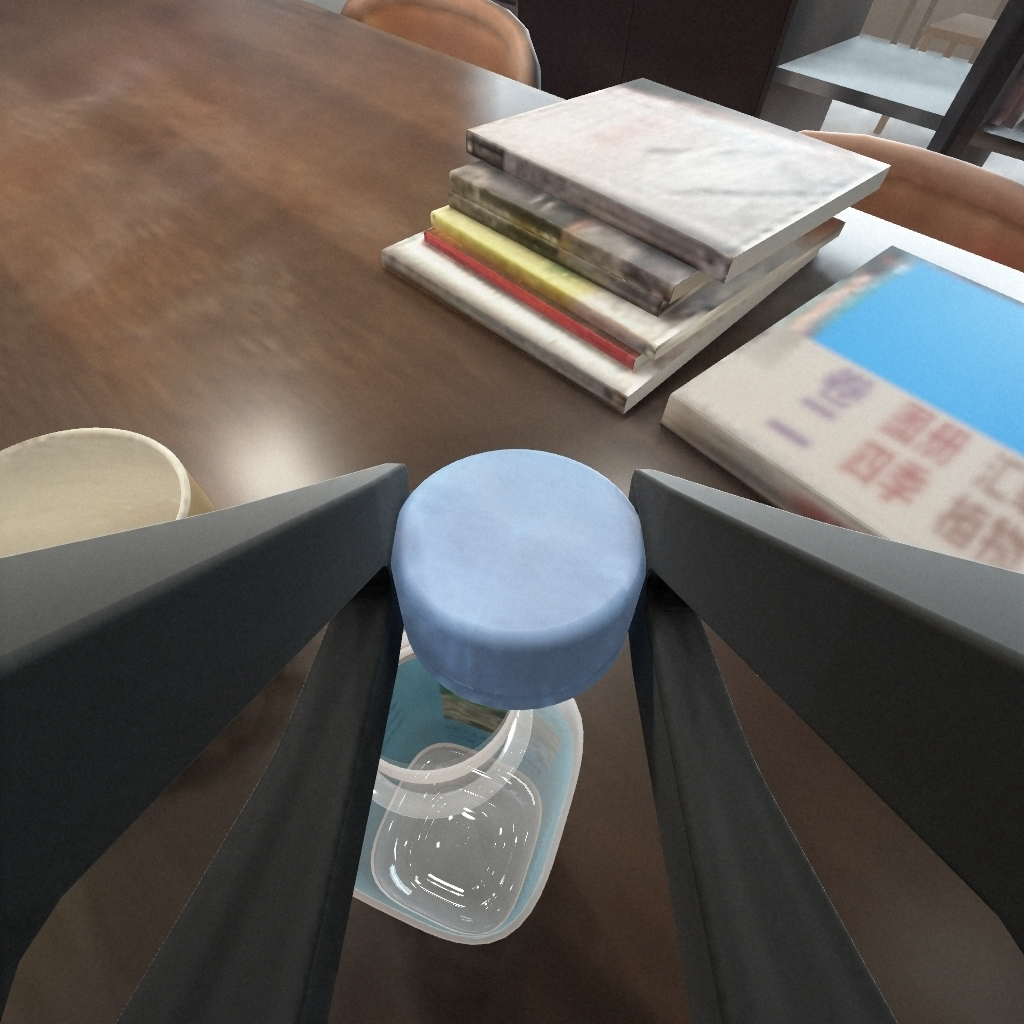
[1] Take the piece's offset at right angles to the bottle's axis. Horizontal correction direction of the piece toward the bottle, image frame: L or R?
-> L
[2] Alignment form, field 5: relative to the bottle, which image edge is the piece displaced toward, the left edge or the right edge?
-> Right edge
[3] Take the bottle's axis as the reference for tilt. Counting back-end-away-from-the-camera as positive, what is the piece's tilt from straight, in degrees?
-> 4 degrees
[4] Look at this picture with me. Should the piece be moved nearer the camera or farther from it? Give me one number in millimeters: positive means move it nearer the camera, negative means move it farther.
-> +5.3 mm
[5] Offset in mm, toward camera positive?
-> -5.3 mm
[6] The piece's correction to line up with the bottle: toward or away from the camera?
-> Toward
